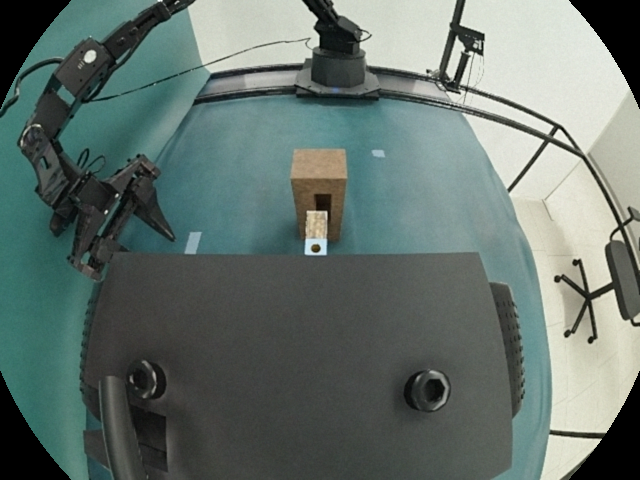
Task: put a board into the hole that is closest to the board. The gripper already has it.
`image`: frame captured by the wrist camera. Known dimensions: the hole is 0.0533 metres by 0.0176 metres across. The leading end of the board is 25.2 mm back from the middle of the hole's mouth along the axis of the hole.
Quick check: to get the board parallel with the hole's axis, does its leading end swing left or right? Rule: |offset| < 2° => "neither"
neither
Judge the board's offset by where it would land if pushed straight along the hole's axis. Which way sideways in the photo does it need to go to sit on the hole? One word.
right
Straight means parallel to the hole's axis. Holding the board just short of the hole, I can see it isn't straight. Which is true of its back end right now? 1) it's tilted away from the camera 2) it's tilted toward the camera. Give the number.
1
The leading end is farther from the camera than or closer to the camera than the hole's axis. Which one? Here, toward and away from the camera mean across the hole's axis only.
Closer
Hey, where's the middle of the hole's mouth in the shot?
[322, 210]
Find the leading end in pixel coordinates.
[317, 226]
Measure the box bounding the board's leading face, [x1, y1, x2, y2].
[307, 211, 326, 238]
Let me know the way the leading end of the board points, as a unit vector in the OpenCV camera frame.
[0.02, -0.90, 0.44]
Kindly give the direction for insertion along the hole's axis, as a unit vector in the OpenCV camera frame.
[0.02, -0.88, 0.47]
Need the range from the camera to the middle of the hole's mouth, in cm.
24.6 cm
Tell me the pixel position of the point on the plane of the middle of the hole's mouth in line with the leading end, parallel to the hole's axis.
[317, 205]
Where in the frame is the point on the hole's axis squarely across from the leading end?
[322, 231]
